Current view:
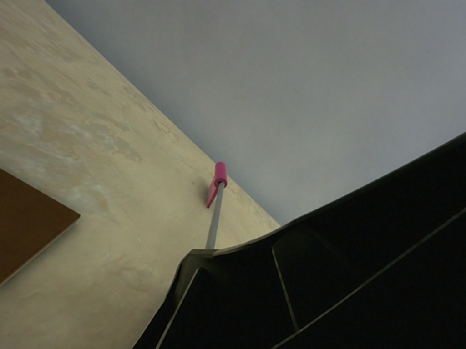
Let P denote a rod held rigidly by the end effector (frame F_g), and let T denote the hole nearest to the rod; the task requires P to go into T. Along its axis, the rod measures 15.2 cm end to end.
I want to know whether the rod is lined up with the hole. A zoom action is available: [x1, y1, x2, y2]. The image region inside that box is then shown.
[180, 150, 280, 250]
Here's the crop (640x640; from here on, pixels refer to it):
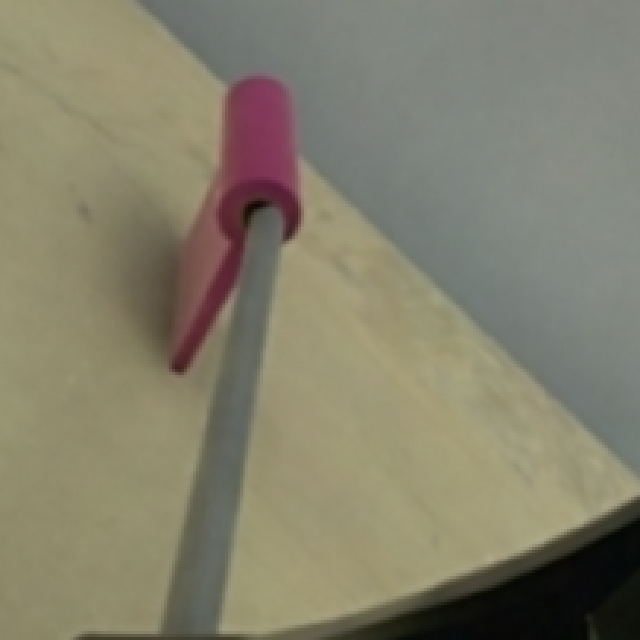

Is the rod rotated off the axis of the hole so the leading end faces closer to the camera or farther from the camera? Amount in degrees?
6 degrees farther

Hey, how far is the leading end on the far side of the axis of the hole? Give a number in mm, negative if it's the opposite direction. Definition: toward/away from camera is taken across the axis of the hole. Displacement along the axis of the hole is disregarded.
-3.0

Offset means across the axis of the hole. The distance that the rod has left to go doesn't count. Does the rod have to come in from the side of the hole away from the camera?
No

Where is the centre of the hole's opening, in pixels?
(259, 216)

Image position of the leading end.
(270, 209)

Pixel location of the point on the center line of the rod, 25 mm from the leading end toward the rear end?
(259, 268)

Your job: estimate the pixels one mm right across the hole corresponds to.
5.0

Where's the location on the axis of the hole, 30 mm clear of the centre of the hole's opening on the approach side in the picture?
(260, 302)

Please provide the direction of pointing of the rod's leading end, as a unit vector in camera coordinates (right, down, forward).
[0.02, -0.38, 0.93]

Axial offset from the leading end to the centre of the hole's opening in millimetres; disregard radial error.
2.4 mm

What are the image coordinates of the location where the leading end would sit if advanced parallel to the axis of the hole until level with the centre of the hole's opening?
(270, 203)

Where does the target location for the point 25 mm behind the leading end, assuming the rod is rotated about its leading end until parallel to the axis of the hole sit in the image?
(272, 279)
